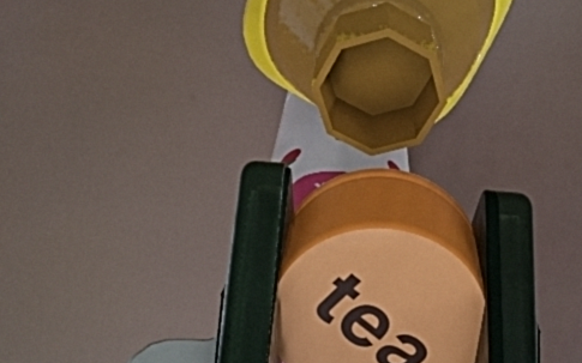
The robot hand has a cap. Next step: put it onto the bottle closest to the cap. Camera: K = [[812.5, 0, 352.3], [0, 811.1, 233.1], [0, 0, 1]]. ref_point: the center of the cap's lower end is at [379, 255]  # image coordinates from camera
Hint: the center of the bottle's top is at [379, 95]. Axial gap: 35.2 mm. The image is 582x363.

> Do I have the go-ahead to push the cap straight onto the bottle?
Not yet. Tilt the cap's back end 5.4° further from the camera, pivoting on its leading end. Shift the cap 13 mm nearer to the camera. Then guide it straight on.
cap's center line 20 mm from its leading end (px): [378, 322]
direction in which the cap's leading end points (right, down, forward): [0.04, -0.45, 0.89]
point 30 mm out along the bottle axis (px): [380, 168]
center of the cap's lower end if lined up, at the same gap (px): [380, 184]
